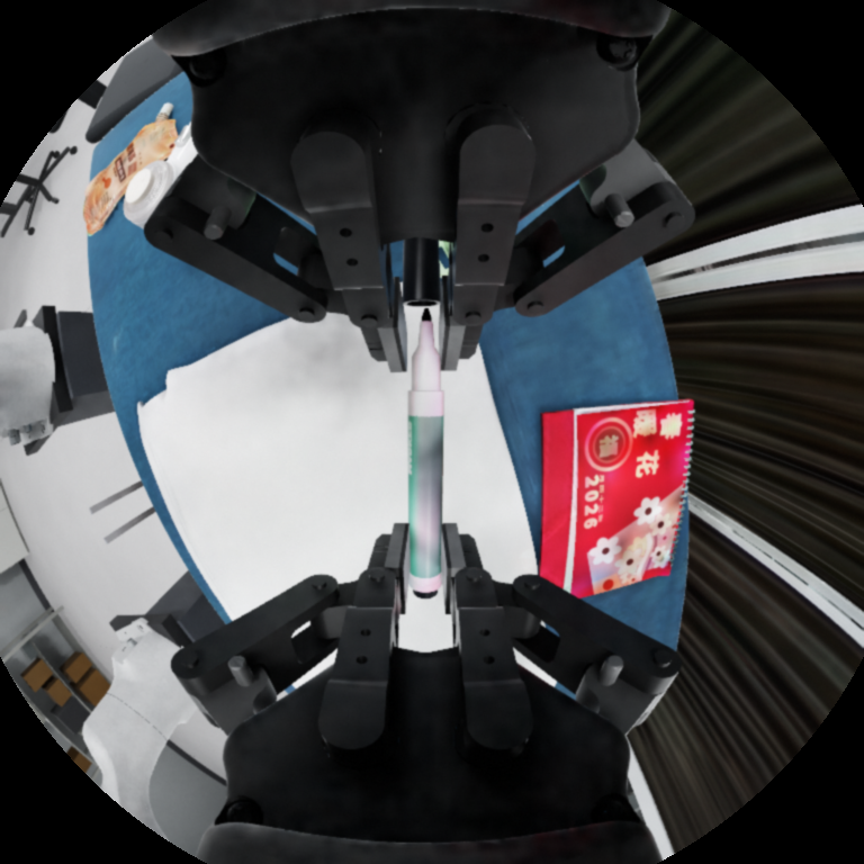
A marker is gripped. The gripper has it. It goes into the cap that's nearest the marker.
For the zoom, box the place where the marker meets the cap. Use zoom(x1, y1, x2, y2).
zoom(370, 280, 490, 400)
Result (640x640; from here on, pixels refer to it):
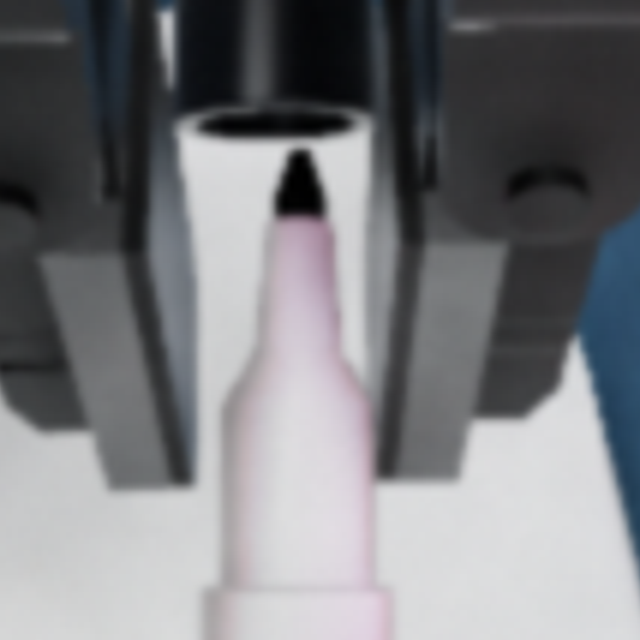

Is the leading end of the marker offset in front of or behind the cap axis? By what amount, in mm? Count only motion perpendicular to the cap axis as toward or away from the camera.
Unclear from this view: probably between 7.0 mm in front and 4.0 mm behind. A closer look or another angle would help.

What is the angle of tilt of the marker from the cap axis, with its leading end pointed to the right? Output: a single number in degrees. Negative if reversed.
1.6

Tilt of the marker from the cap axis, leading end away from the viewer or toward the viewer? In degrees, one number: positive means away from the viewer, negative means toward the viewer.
2.7

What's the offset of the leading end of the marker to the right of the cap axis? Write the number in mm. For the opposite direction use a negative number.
1.8

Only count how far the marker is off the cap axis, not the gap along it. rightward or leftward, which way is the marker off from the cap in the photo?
rightward

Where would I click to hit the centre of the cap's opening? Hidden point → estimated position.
(276, 124)

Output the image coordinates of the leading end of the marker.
(300, 149)

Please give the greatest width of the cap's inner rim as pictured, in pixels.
161

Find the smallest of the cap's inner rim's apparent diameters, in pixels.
30

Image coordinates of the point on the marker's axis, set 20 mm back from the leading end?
(297, 403)

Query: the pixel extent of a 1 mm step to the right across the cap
13.0

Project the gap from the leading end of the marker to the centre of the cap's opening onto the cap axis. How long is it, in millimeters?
2.0 mm

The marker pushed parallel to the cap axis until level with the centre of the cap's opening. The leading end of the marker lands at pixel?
(299, 124)

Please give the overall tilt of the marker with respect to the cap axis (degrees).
3.1
